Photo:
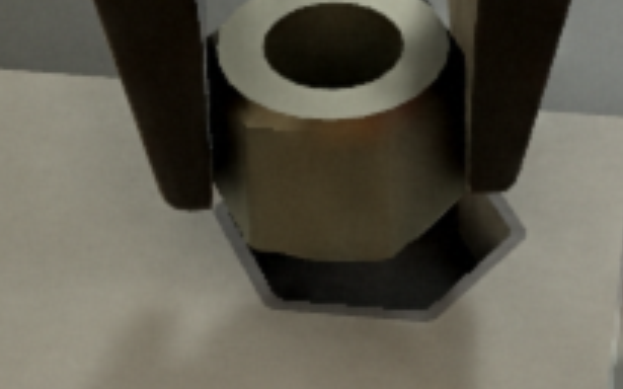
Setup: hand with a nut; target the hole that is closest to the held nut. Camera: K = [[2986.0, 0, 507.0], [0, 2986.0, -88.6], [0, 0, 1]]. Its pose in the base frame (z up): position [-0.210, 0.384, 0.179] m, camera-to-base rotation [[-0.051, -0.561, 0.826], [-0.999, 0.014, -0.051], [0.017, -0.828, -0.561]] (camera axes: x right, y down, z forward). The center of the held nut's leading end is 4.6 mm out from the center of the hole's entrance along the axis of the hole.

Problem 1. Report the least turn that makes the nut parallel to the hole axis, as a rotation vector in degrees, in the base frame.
[1, 2, 0]

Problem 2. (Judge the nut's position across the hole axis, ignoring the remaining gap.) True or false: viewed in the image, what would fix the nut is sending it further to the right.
True

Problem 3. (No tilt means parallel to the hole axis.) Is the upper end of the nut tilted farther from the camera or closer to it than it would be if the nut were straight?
closer

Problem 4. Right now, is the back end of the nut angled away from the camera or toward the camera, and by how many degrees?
Toward the camera, 2 degrees

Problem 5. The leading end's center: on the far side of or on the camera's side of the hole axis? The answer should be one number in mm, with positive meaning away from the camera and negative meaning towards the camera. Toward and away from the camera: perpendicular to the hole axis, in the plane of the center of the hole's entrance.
-1

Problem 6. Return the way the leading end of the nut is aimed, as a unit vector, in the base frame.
[0.03, -0.01, -1.00]

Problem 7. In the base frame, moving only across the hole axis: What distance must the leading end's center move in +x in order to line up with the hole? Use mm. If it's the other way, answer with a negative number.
1
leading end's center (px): (337, 185)
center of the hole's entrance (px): (369, 221)
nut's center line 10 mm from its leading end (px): (334, 80)
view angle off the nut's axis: 49°
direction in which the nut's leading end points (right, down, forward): [-0.01, 0.81, 0.58]
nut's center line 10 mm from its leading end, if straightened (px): (335, 78)
